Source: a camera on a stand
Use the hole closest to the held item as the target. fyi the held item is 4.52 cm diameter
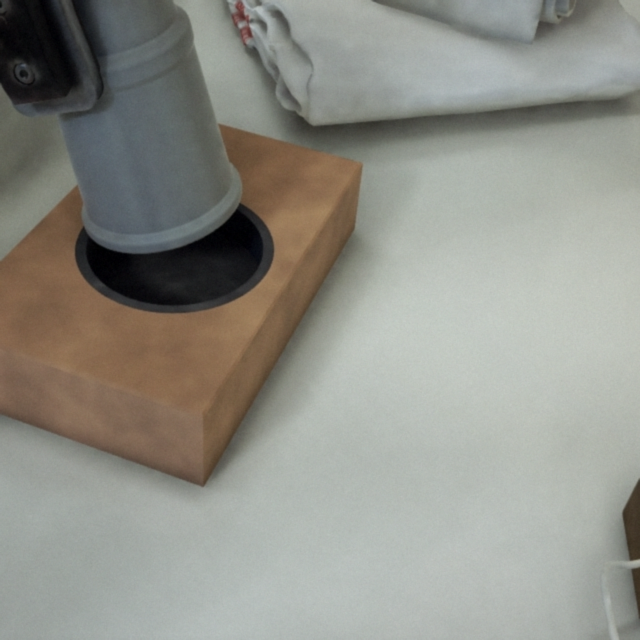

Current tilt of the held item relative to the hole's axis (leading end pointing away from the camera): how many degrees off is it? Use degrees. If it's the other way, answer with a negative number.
-3
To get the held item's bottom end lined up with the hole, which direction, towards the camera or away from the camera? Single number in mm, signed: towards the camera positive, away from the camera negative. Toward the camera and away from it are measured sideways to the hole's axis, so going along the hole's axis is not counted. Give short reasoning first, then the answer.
Leading end at [164, 205], hole at [175, 246]
Gap along the axis ≈ 6.1 mm
Pushed straight in, it lands at [164, 222]
Its miss has a component of 24.0 px away from the camera
Scale that way ≈ 2.22 px/mm
Offset = 24.0 / 2.22 = 10.8 mm
So: 10.8
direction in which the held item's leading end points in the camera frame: [0.15, 0.74, 0.66]
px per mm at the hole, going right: 3.7
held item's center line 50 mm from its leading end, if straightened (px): [157, 40]
